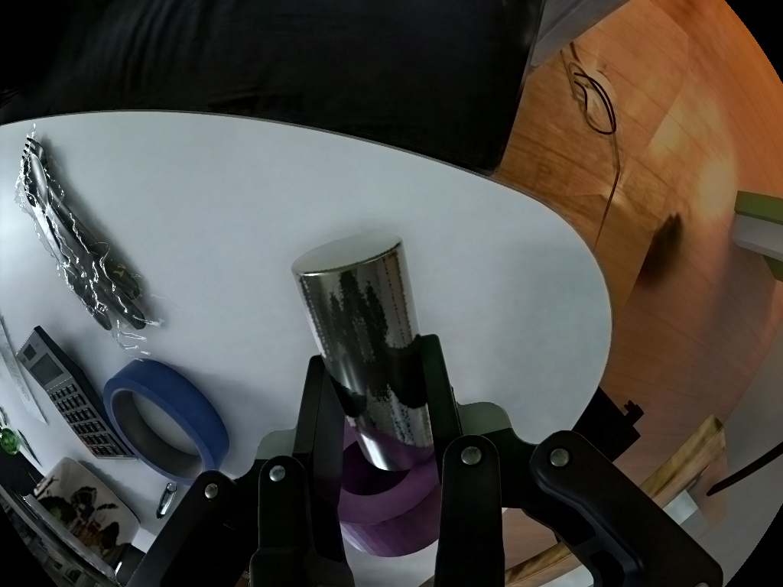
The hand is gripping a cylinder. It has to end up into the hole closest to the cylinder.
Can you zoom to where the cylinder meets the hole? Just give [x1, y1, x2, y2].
[240, 230, 590, 580]
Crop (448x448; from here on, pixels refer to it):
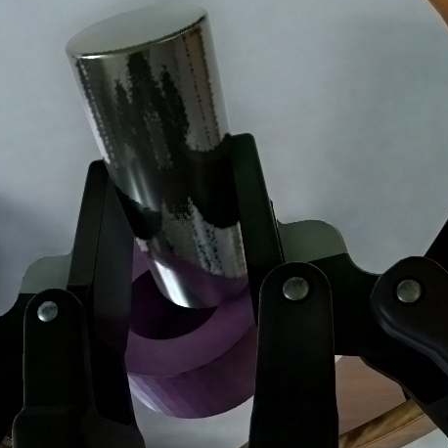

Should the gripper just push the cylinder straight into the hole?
Not yet. Tilt the cylinder's tail end 3.0 degrees left and 7.3 degrees away from the camera, pivoting on its leading end. Shift the cylinder 13.8 mm left and 2.7 mm toward the camera. Then guide it straight in.

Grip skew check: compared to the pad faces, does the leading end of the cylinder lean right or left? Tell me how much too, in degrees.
0.0 degrees

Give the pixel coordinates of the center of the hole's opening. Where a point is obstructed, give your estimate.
(170, 296)

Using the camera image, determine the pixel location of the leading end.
(204, 268)

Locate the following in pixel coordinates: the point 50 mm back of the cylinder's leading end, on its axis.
(167, 145)

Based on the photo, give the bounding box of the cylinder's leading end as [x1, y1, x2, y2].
[155, 232, 253, 309]

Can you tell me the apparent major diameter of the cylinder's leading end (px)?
99 px

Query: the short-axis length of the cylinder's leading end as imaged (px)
75 px

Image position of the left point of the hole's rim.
(121, 316)

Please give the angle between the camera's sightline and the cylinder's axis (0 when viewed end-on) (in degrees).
38.8 degrees

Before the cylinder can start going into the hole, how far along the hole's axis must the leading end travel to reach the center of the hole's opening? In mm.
3.1 mm

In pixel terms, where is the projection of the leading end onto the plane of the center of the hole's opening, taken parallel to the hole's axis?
(206, 274)
